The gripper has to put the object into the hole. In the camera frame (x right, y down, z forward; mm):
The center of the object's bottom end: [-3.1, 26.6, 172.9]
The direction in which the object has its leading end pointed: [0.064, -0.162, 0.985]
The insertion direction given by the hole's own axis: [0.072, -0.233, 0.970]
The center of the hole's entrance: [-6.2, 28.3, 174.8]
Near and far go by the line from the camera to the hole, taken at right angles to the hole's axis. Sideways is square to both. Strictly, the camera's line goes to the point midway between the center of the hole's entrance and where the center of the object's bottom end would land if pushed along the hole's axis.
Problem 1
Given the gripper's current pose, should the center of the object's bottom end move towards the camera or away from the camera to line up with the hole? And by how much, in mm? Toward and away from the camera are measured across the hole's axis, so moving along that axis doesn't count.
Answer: away, 2.8 mm
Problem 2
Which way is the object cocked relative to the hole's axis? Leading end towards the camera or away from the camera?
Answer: away
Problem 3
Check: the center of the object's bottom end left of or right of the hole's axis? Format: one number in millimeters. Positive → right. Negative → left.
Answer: 2.6
